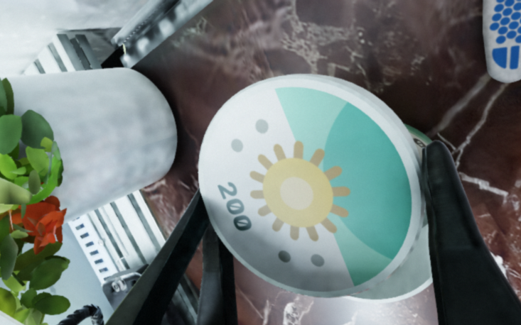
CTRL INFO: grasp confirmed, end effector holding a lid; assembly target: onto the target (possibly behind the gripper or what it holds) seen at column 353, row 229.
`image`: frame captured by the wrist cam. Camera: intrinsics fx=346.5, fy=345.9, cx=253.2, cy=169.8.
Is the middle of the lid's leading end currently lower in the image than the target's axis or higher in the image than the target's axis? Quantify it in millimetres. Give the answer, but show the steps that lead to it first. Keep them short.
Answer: Leading end at (307, 182), target at (353, 229)
Gap along the axis ≈ 24.4 mm
Pushed straight on, it lands at (326, 164)
Its miss has a component of 58.5 px toward the top of the picture
Scale that way ≈ 2.03 px/mm
Offset = 58.5 / 2.03 = 28.8 mm
=> Higher, 28.8 mm

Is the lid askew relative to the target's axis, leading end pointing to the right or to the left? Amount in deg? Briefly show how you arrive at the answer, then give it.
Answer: Leading end at (307, 182)
10 mm back along its center line: (298, 191)
If it were straight, that would be at (298, 191)
The difference has a component of 0.4 px to the right
At about 2.65 px/mm, that's 0.4 / 2.65 = 0.2 mm
Its tail end leans asin(0.2 / 10) = 1° that way, so its leading end points to the left
=> Left, 1°

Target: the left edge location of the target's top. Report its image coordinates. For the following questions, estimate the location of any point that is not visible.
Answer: (275, 210)

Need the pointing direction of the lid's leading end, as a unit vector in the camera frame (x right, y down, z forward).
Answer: [0.45, -0.30, 0.84]

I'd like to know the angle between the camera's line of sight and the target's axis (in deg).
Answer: 30°

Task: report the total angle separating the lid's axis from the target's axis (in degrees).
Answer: 1°
